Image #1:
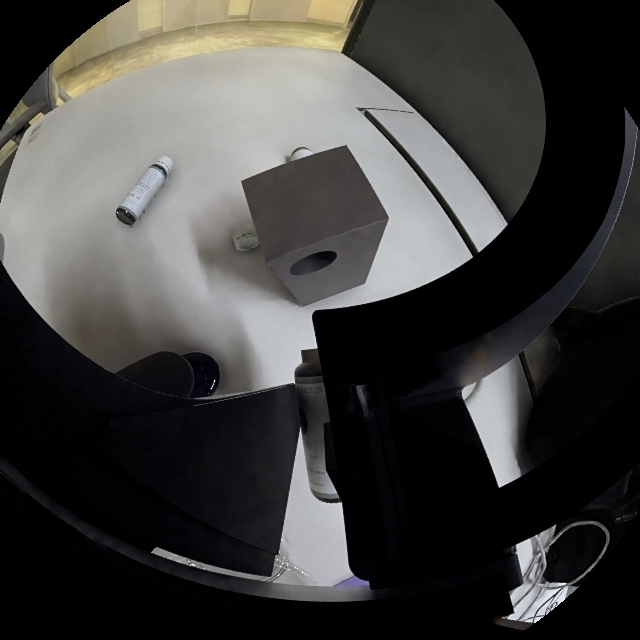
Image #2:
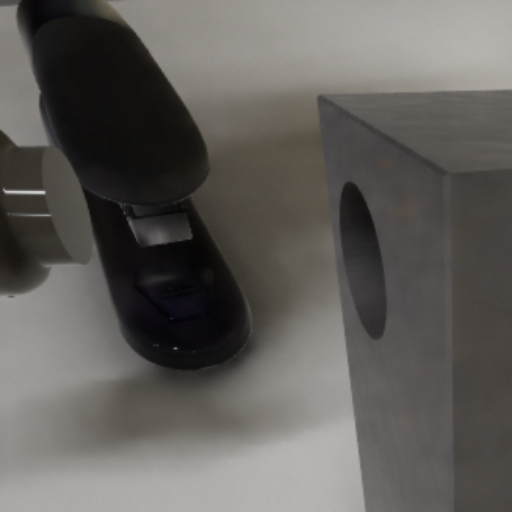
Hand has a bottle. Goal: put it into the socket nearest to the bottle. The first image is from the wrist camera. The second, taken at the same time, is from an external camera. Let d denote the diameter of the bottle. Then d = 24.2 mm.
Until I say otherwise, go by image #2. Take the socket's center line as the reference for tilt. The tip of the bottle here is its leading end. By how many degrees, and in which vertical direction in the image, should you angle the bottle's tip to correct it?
3° up
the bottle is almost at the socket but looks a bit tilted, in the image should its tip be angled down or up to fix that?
its tip should be angled up.
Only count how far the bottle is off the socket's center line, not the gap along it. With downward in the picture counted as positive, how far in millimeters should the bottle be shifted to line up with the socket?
+12 mm
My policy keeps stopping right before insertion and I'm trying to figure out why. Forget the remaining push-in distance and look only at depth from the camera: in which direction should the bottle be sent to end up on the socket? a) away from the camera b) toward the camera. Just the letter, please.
b
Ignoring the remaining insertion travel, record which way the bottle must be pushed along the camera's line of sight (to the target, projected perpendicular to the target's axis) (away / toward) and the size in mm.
Toward, 8 mm
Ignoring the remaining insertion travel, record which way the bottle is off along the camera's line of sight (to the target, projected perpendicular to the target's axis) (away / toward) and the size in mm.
Away, 8 mm
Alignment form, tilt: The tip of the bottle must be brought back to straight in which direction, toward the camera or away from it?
The tip must be brought back 13° away from the camera.
